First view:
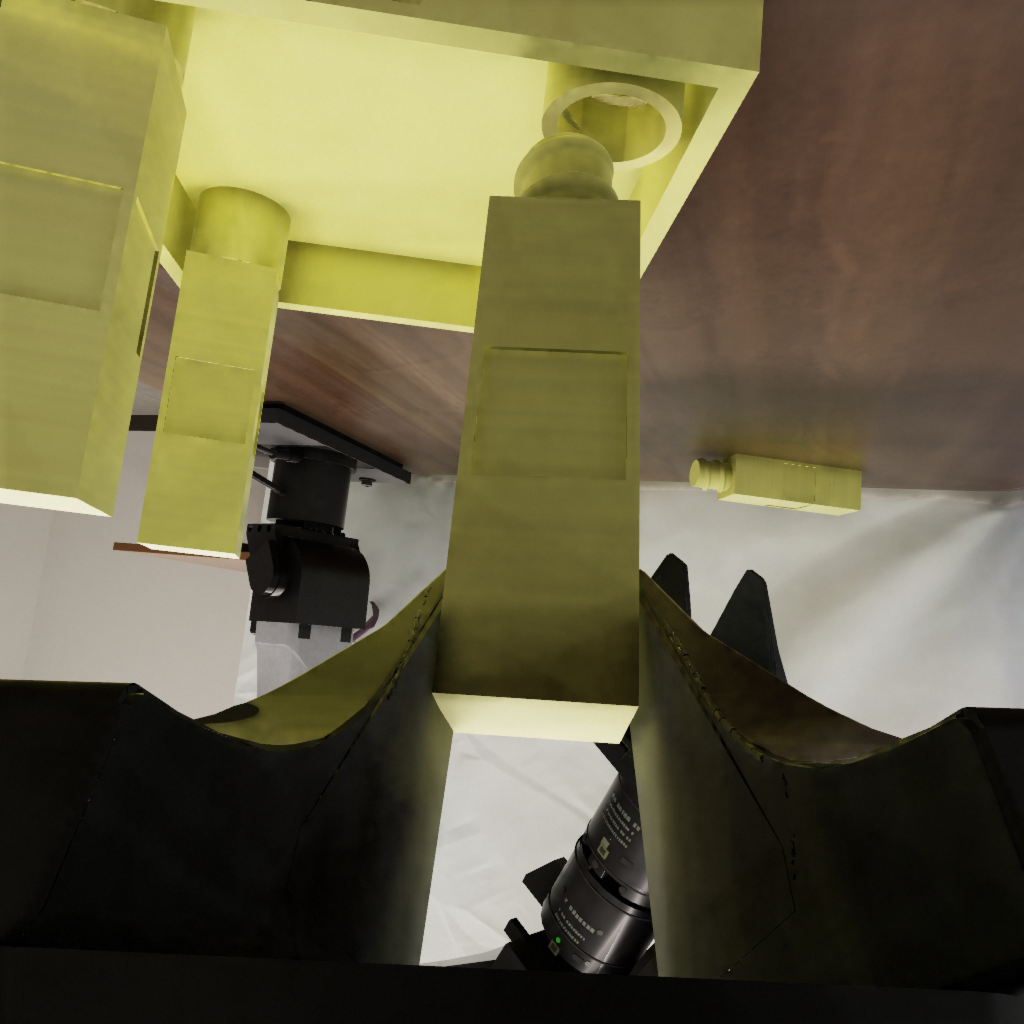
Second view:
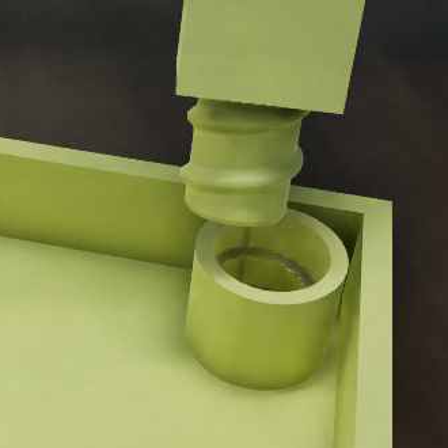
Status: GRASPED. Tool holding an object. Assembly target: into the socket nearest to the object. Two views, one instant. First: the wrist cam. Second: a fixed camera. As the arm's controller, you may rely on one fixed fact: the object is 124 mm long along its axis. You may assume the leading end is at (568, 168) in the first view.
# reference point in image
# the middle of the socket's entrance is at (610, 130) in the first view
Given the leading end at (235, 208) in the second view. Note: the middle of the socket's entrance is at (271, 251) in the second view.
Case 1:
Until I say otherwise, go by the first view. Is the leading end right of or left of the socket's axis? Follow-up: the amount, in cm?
0.89 cm left
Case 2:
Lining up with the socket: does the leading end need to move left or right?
Right
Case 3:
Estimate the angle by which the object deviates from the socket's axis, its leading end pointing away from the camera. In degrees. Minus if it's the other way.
17
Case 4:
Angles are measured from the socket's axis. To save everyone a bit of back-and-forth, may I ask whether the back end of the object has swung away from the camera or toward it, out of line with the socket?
Toward
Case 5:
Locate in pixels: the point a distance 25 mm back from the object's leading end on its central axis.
(563, 251)
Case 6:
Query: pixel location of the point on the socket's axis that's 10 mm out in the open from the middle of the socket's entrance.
(607, 170)
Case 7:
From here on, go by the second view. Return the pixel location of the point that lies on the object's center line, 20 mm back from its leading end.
(250, 112)
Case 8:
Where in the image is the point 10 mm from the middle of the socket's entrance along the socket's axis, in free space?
(278, 213)
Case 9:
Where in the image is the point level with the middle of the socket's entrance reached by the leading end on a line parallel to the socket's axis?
(229, 247)
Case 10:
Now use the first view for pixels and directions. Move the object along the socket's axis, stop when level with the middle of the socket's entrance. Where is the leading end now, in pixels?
(572, 127)
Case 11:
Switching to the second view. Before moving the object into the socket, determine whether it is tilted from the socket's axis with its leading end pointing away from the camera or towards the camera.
Towards
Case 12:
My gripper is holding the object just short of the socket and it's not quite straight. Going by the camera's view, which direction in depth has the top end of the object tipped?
Away from the camera
